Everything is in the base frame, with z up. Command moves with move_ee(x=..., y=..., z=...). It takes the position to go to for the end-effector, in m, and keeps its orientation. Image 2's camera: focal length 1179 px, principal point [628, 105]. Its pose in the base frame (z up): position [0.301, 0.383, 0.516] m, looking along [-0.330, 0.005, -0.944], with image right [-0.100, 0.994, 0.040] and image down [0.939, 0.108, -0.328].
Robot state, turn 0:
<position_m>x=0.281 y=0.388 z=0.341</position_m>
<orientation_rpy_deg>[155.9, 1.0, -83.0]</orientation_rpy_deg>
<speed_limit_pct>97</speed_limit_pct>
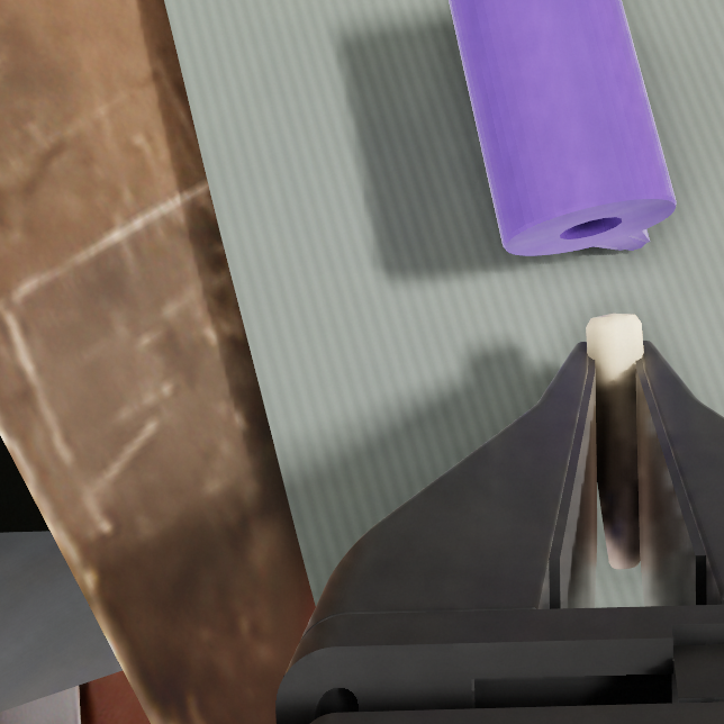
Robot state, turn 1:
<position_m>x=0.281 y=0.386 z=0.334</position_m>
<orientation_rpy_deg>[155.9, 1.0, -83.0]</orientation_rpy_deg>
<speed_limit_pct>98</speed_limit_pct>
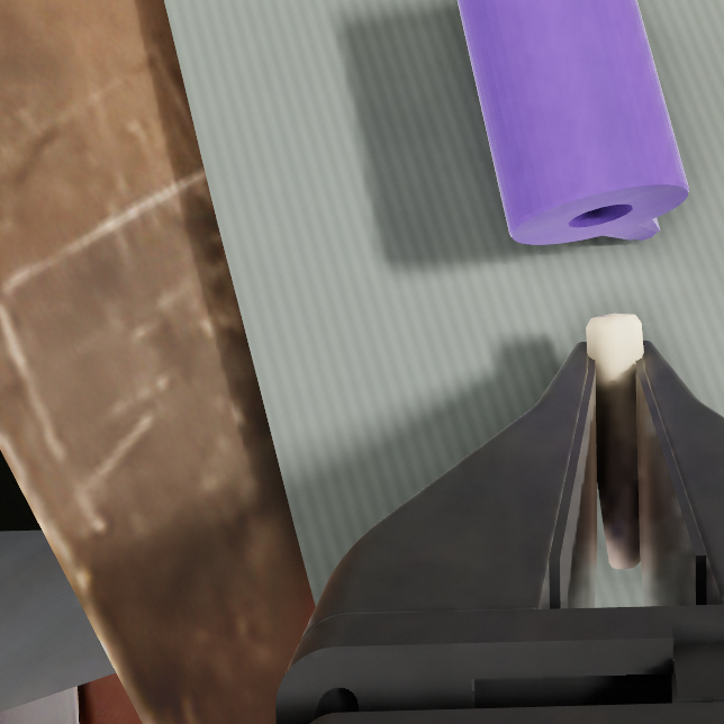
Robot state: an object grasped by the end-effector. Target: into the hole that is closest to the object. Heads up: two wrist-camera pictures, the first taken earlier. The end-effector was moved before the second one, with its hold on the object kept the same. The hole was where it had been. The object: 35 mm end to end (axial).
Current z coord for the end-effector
0.334 m
